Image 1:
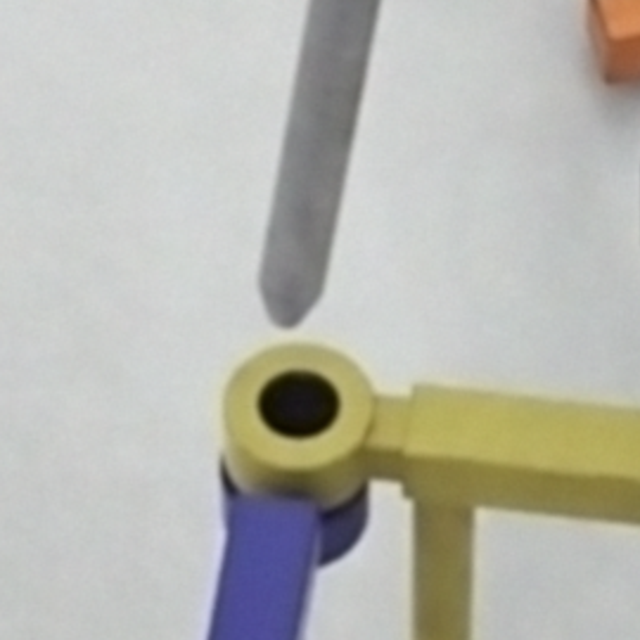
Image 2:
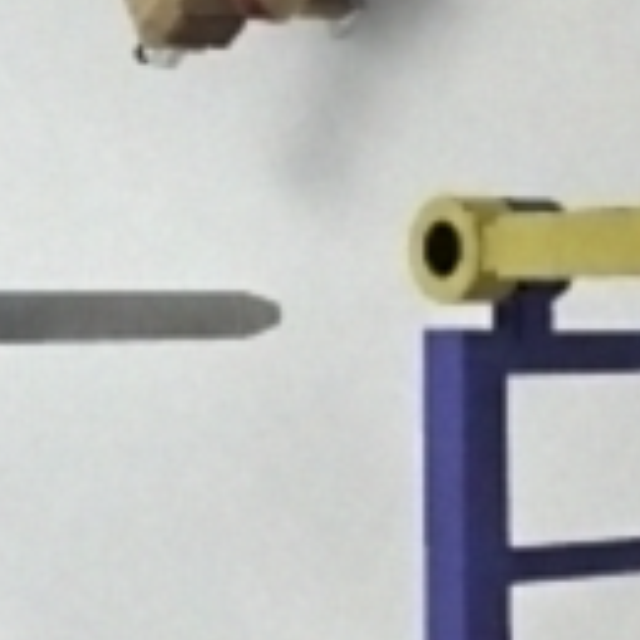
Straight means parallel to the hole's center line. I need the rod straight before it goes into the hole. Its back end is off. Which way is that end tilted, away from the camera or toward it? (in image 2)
Toward the camera.

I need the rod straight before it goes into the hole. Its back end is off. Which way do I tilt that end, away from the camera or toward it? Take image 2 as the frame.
Away from the camera.

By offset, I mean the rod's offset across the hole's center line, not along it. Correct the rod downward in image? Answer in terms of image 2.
No

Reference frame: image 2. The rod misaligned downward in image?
Yes

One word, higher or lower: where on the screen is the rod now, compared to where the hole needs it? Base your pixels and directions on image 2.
lower
